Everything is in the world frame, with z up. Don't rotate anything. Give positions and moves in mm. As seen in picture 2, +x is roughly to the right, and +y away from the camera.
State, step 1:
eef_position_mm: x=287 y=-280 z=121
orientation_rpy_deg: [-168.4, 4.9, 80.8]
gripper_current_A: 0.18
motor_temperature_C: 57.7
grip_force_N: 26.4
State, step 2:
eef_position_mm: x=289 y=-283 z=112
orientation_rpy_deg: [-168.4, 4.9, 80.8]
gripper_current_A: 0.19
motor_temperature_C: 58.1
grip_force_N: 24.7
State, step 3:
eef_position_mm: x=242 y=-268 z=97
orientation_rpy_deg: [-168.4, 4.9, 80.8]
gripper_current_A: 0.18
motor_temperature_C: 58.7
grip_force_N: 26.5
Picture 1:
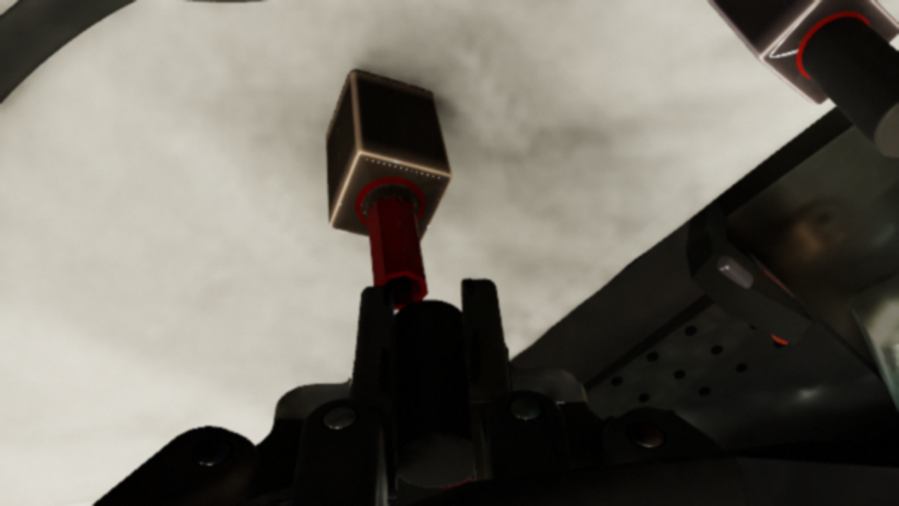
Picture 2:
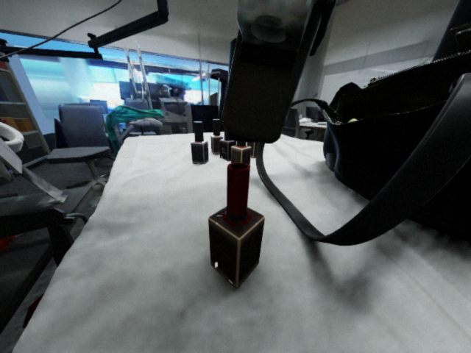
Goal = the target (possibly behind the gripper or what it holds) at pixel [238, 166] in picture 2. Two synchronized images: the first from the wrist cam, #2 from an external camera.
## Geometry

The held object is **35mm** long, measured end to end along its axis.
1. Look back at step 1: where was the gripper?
x=287 y=-280 z=121
